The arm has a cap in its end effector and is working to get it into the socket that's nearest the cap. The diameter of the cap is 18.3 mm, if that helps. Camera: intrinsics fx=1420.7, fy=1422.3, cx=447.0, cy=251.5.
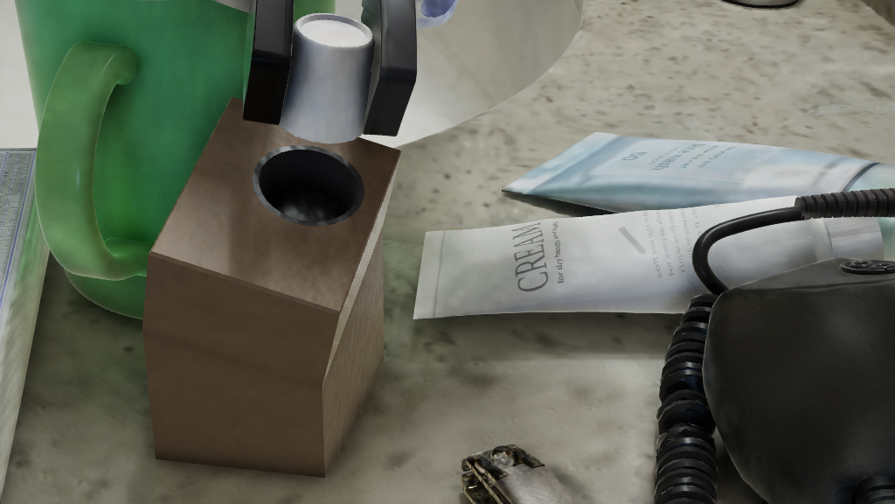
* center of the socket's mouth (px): (308, 184)
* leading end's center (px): (319, 121)
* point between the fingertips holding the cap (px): (326, 102)
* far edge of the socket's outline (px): (315, 149)
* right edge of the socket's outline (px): (357, 194)
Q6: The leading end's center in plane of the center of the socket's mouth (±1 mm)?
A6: no
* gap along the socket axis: 18.1 mm
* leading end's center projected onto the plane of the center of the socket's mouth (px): (307, 184)
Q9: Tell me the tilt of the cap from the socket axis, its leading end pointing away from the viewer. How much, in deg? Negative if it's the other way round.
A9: -14.9
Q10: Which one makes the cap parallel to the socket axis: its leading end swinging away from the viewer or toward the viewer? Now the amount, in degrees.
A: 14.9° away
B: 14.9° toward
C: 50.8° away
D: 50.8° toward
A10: A
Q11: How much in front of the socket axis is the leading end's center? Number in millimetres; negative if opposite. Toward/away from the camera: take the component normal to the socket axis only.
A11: 0.2
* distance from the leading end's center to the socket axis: 0.4 mm
